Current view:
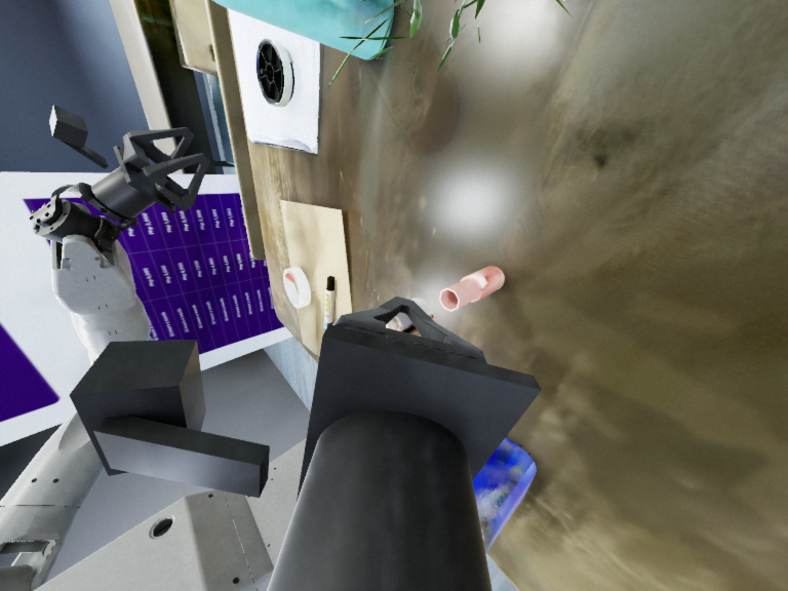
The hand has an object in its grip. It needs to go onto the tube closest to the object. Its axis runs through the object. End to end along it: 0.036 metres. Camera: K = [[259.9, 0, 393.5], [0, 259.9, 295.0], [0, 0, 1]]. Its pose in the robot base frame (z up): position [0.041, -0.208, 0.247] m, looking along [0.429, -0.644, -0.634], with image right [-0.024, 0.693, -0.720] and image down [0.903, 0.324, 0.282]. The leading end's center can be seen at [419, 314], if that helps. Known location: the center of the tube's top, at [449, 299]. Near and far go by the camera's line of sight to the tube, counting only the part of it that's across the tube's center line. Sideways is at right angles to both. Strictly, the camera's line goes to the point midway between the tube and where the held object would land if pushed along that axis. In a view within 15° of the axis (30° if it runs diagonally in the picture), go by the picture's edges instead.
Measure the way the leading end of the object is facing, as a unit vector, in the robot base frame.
[0.09, -0.09, -0.99]
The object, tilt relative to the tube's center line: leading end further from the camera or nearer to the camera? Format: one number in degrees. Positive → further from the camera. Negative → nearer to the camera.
+7
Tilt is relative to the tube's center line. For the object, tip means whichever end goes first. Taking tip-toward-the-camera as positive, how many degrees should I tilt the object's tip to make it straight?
7 degrees
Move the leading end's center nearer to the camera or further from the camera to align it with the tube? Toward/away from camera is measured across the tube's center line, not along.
nearer
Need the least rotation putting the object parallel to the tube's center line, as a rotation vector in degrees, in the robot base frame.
[5, 5, 0]
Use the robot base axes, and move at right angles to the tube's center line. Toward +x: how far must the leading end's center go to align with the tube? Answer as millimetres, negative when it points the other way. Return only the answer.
-1
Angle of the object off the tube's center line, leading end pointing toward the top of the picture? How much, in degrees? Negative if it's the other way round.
-1
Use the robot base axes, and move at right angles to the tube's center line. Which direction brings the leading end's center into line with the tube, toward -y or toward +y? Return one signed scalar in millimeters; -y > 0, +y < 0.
-1
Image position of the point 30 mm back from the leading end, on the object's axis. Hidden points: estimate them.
[393, 326]
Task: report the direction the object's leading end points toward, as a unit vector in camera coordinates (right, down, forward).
[0.65, -0.22, 0.73]
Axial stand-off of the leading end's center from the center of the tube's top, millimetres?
36 mm
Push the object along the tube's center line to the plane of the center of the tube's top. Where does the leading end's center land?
[447, 300]
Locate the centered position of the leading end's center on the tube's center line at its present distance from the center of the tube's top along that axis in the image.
[421, 313]
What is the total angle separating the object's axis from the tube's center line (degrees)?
7°
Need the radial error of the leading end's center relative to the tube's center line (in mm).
2 mm
